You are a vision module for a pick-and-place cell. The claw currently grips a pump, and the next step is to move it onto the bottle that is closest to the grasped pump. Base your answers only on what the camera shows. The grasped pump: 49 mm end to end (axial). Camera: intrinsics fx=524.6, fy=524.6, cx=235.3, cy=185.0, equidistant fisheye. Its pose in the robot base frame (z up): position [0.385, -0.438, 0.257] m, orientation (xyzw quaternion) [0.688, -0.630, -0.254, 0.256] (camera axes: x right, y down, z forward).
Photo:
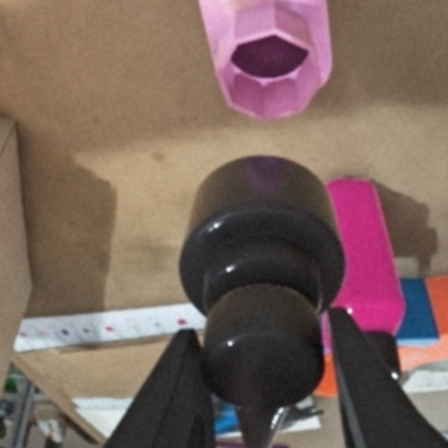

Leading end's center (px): (261, 221)
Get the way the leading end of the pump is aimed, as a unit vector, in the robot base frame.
[-0.24, -0.03, -0.97]
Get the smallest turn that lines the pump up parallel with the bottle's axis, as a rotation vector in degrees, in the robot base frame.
[2, -14, 0]
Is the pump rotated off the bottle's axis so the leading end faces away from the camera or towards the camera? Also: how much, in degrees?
Away, 14°
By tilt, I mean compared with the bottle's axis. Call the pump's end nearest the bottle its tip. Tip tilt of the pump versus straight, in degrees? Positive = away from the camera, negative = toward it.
+14°
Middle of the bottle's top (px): (269, 77)
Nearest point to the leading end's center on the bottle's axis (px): (273, 163)
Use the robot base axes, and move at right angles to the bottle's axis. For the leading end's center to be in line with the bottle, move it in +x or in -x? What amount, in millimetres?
+x, 18.2 mm
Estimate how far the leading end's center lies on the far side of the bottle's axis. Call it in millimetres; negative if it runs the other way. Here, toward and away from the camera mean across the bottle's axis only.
17.9
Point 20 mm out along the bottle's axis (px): (271, 119)
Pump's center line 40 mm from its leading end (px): (262, 339)
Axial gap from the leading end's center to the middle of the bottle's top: 37.0 mm
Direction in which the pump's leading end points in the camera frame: [0.04, -0.47, 0.88]
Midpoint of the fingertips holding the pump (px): (265, 338)
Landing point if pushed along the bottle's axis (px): (260, 130)
